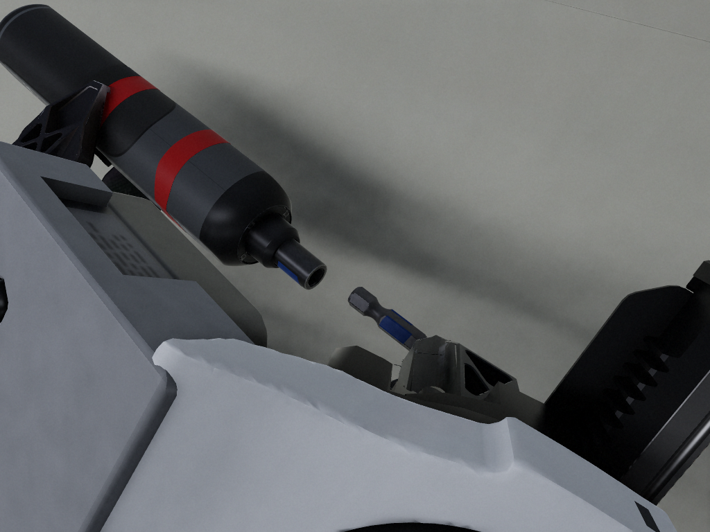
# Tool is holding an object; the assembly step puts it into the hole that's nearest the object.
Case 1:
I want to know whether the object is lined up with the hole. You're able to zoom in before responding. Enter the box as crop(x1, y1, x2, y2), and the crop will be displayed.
crop(270, 220, 410, 360)
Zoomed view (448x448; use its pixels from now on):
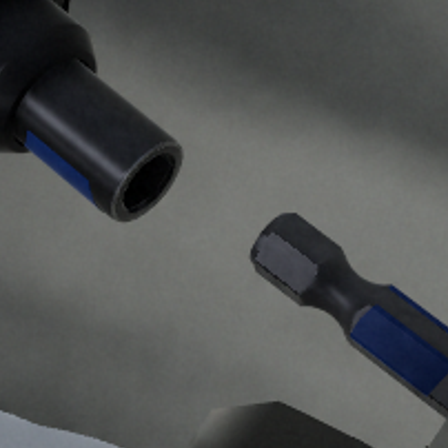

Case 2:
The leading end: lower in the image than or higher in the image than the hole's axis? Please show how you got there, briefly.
Leading end at (267, 235), hole at (148, 183)
Gap along the axis ≈ 14.7 mm
Pushed straight in, it lands at (160, 148)
Its miss has a component of 33.9 px toward the top of the picture
Scale that way ≈ 10.0 px/mm
Offset = 33.9 / 10.0 = 3.4 mm
Final answer: Higher

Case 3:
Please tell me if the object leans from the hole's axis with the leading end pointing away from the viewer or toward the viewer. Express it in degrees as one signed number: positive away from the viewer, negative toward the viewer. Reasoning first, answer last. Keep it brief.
If it were straight, the object would be seen about 69° from end-on
It's seen about 75° from end-on
Its tail end leans 75 - 69 = 6° away from the viewer, so its leading end points toward the viewer
Final answer: -6

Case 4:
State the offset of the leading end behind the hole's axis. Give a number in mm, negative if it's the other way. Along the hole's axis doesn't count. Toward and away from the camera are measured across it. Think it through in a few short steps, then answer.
Leading end at (267, 235), hole at (148, 183)
Gap along the axis ≈ 14.7 mm
Pushed straight in, it lands at (160, 148)
Its miss has a component of 13.4 px toward the viewer
Scale that way ≈ 4.21 px/mm
Offset = 13.4 / 4.21 = 3.2 mm
Final answer: -3.2
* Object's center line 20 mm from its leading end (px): (431, 361)
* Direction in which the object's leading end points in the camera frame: [-0.77, -0.57, 0.28]
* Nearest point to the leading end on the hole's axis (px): (253, 270)
